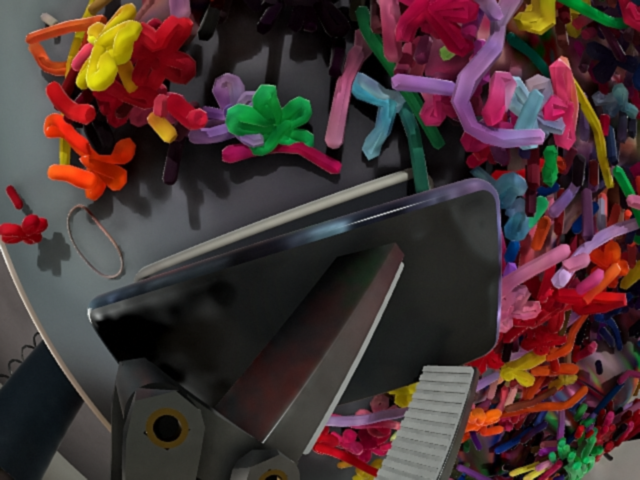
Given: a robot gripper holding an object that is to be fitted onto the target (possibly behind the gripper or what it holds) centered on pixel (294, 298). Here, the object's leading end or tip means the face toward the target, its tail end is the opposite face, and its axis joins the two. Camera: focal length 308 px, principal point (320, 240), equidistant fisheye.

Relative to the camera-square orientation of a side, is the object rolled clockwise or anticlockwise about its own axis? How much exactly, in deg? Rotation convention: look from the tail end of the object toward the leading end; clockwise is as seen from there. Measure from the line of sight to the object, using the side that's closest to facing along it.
19° anticlockwise

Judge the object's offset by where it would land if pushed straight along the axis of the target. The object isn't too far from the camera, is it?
No, it isn't.

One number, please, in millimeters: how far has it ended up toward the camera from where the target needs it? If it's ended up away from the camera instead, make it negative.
+6.0 mm

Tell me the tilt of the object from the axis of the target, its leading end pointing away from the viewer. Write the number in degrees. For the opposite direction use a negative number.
0

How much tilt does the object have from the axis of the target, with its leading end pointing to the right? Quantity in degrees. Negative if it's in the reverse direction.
0

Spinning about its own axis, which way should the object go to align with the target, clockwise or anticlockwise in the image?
It should go anticlockwise.

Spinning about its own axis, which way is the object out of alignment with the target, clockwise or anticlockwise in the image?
It's out clockwise.

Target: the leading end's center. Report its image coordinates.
(297, 333)

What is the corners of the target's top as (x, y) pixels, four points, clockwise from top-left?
(126, 278), (430, 165), (456, 306), (200, 385)

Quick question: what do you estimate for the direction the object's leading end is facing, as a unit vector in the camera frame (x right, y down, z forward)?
[-0.07, -0.36, 0.93]

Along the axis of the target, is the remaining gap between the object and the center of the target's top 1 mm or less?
no

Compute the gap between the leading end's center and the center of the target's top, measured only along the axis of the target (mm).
35.9

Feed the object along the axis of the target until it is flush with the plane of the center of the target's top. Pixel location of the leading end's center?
(297, 288)
